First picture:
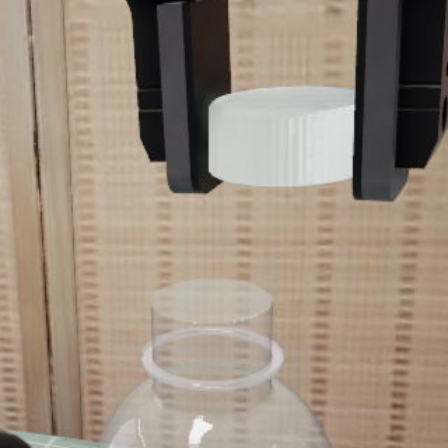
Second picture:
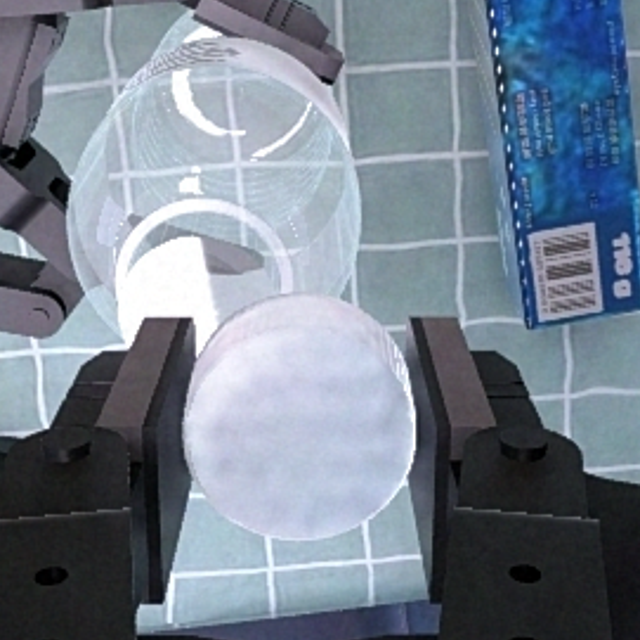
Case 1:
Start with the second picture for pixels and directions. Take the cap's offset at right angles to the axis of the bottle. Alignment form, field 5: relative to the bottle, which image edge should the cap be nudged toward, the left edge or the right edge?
Left edge
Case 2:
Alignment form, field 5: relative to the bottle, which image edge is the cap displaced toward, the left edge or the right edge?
Right edge
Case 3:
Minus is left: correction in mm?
-16 mm
